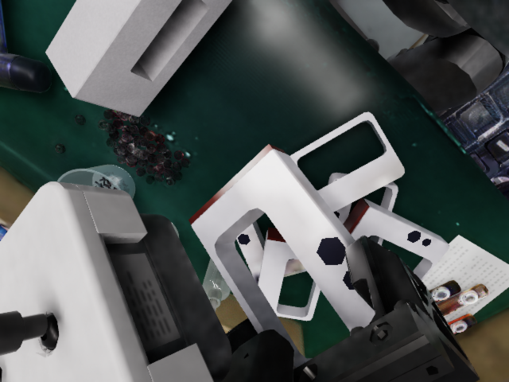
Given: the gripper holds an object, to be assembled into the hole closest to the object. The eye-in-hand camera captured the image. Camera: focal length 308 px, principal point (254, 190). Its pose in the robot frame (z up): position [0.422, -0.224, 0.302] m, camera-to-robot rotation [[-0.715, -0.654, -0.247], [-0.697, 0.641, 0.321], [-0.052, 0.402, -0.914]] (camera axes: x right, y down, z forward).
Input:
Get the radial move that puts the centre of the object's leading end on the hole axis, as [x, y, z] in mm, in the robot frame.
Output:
[-7.9, -19.1, -12.4]
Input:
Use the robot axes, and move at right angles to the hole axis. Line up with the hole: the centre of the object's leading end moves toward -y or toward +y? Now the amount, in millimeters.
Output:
-y, 19.1 mm
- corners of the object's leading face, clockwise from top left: (188, 219), (268, 143), (283, 150), (208, 219)
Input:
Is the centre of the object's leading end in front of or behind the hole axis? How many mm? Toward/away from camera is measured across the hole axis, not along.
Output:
in front, 8.0 mm
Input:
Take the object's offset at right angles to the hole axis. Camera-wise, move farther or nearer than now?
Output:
Farther
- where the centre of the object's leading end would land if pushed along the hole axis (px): (137, 52)
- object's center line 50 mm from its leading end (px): (285, 259)
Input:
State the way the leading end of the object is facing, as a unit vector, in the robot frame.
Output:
[0.81, -0.02, -0.59]
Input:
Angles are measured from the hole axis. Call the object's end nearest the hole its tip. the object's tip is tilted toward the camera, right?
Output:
no
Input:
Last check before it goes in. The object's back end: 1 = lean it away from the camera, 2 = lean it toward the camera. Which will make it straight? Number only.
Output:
1
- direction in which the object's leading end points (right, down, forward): [-0.54, -0.78, 0.33]
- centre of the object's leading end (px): (235, 185)
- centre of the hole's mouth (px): (169, 39)
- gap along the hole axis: 118.6 mm
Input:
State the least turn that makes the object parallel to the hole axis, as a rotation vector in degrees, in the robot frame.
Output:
[1, -3, 1]
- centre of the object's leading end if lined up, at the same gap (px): (268, 165)
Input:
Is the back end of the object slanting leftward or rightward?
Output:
It slants leftward.
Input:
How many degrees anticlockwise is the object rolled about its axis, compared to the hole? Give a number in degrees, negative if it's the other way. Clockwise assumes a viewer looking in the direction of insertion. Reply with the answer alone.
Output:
0
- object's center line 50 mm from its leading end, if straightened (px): (288, 258)
